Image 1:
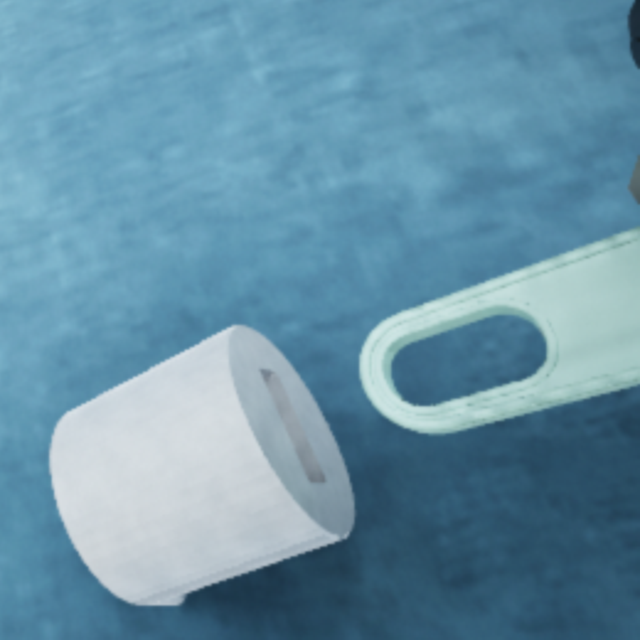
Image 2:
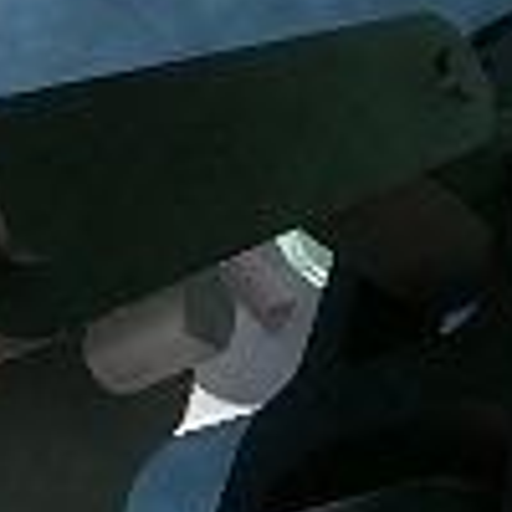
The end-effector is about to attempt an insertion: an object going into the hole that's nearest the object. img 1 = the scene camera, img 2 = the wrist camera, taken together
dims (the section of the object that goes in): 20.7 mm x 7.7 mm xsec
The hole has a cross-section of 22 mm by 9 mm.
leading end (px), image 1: [367, 389]
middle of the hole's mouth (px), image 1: [292, 424]
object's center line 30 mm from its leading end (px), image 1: [558, 331]
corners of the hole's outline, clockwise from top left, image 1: [258, 367], [277, 372], [327, 483], [309, 482]
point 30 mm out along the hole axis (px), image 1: [453, 354]
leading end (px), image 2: [297, 246]
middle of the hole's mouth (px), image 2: [242, 272]
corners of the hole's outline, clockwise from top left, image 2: [211, 204], [299, 299], [274, 340], [183, 243]
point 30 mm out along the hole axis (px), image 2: [362, 220]
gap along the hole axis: 15 mm
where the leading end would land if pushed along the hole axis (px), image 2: [240, 271]
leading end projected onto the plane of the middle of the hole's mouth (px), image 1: [291, 422]

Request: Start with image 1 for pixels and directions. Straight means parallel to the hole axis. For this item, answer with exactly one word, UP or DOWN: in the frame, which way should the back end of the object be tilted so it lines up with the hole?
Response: UP

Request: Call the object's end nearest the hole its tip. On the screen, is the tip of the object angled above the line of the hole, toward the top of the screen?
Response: Yes

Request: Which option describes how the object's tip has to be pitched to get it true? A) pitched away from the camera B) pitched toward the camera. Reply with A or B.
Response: A
